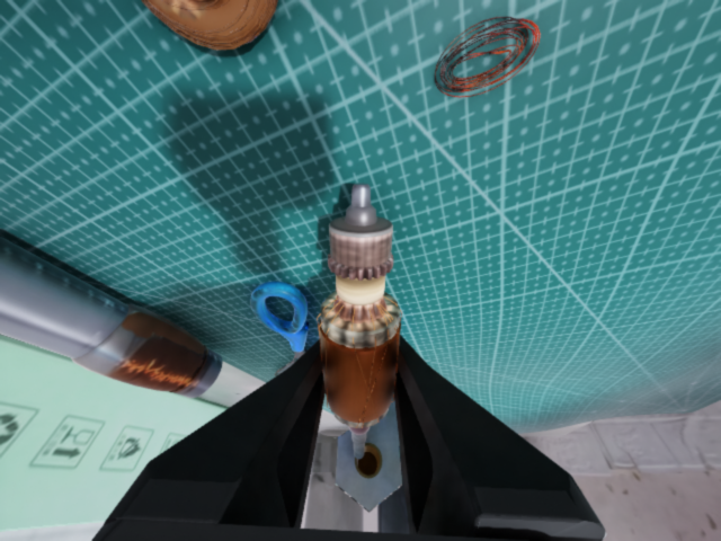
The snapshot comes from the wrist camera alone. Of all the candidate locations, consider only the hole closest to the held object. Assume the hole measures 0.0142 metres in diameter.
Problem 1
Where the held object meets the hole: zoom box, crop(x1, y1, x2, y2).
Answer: crop(320, 390, 440, 510)
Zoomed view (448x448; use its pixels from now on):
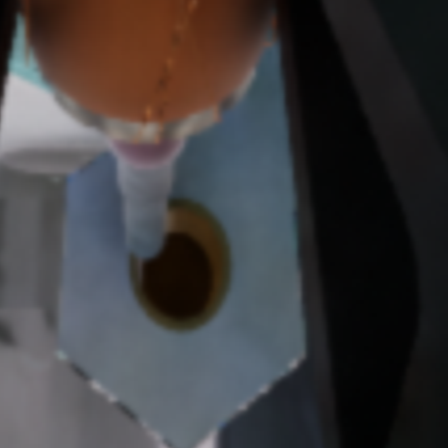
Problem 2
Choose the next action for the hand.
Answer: Swing the held object's tail end 20° toward the bottom of the picture, pivoting on its leading end. Shift the held object 5.7 mm right and 2.6 mm toward the bottom of the picture. Then slide it straight in.
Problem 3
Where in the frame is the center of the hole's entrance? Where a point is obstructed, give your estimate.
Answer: [180, 262]
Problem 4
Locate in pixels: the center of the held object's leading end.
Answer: [145, 238]
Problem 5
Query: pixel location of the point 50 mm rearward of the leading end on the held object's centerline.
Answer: [147, 42]
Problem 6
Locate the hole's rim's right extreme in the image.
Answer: [223, 262]
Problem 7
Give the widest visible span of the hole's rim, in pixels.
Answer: 112 px
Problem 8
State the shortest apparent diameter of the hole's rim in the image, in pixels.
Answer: 86 px
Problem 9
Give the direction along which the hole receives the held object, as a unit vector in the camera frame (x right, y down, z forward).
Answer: [0.01, 0.67, 0.74]
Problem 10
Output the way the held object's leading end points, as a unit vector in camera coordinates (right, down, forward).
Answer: [-0.01, 0.88, 0.47]
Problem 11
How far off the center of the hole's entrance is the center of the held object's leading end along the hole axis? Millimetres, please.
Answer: Unclear when looking along the axis: roughly 0 to 16 mm. A side view would help.
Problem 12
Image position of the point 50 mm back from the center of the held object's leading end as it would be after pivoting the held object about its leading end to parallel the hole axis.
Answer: [139, 197]
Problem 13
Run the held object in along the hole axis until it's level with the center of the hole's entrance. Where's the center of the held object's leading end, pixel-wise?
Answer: [145, 242]
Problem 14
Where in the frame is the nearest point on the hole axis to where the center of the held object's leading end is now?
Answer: [180, 259]
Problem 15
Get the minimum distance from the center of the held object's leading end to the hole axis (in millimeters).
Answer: 6.2 mm
